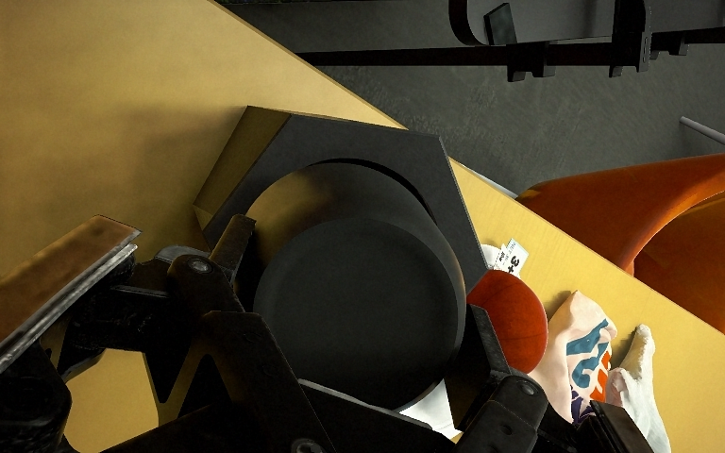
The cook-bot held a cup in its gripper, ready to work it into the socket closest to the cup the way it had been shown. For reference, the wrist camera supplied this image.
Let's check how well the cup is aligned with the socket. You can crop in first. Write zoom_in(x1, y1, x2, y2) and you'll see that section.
zoom_in(90, 10, 520, 440)
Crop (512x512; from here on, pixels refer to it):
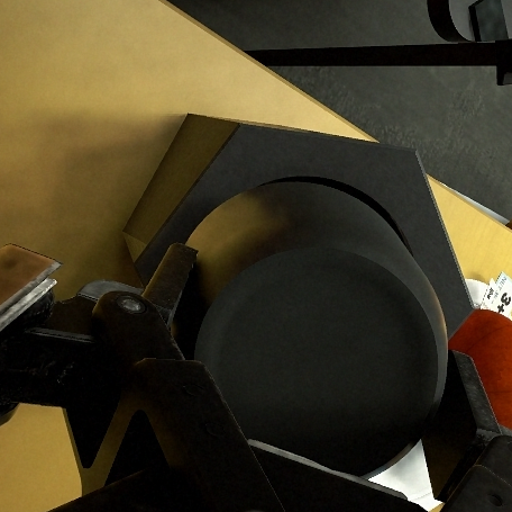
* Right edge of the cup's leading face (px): (420, 303)
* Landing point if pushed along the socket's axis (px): (296, 286)
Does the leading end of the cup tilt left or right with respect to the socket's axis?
Left
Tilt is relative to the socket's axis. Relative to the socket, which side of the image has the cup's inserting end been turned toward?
Left
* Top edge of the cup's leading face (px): (295, 179)
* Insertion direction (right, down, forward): [-0.05, -0.19, 0.98]
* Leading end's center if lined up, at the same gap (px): (309, 307)
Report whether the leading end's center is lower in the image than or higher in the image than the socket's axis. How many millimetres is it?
0.5 mm higher
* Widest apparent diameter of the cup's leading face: 249 px
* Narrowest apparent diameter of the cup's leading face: 241 px
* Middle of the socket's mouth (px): (307, 287)
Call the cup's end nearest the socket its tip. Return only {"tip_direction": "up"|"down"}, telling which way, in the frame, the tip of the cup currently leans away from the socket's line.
{"tip_direction": "down"}
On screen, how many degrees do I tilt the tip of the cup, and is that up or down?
4°, up
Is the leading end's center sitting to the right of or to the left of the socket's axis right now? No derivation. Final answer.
Left
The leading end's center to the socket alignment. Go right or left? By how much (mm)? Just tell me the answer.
3.9 mm right
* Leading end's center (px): (297, 305)
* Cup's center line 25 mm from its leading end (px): (302, 322)
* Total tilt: 5°
